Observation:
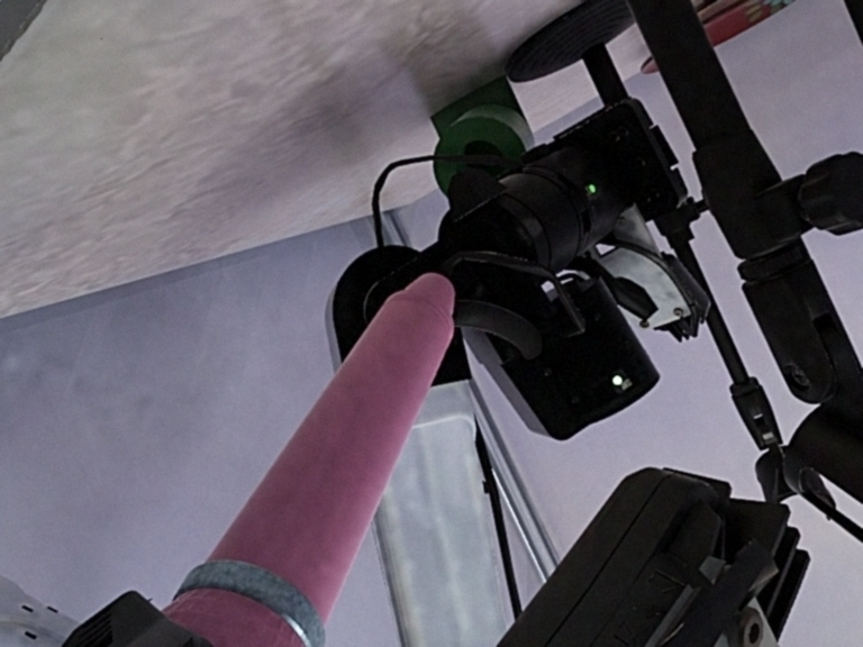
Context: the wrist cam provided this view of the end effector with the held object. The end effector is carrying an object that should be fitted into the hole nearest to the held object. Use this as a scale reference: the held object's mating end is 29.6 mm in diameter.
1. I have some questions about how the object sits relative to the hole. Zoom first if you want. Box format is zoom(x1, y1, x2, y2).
zoom(160, 20, 660, 520)
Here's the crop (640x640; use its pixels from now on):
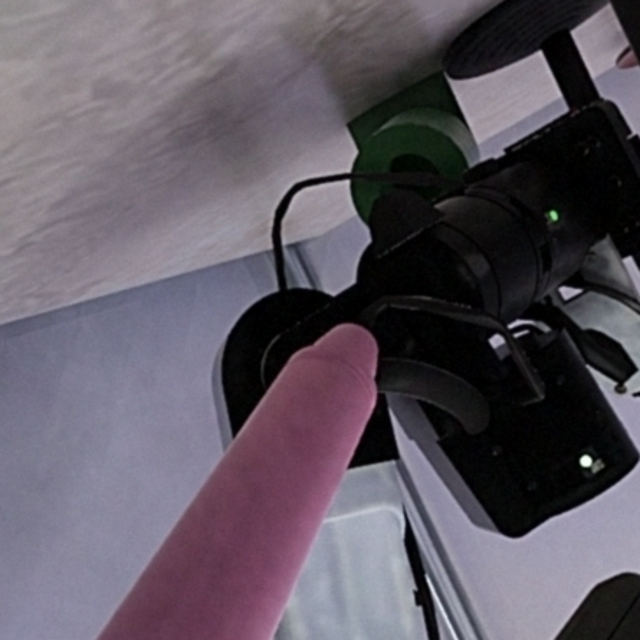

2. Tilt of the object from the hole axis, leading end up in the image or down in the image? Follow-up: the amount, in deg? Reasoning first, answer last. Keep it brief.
Leading end at [352, 345]
50 mm back along its center line: [306, 429]
If it were straight, that would be at [318, 407]
The difference has a component of 24.9 px down in the image
At about 3.23 px/mm, that's 24.9 / 3.23 = 7.7 mm
Its tail end leans asin(7.7 / 50) = 9° that way, so its leading end points up in the image
Final answer: 9° up

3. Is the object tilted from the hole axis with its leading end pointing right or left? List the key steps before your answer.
Leading end at [352, 345]
50 mm back along its center line: [306, 429]
If it were straight, that would be at [318, 407]
The difference has a component of 12.2 px left
At about 3.48 px/mm, that's 12.2 / 3.48 = 3.5 mm
Its tail end leans asin(3.5 / 50) = 4° that way, so its leading end points right
Final answer: Right

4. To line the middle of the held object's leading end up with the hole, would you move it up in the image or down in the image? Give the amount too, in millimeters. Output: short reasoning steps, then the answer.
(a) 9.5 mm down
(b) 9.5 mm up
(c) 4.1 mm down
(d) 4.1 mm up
Leading end at [352, 345], hole at [409, 186]
Gap along the axis ≈ 208.0 mm
Pushed straight in, it lands at [431, 205]
Its miss has a component of 18.4 px down in the image
Scale that way ≈ 1.94 px/mm
Offset = 18.4 / 1.94 = 9.5 mm
Final answer: b
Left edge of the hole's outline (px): [378, 184]
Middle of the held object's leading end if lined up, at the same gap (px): [317, 315]
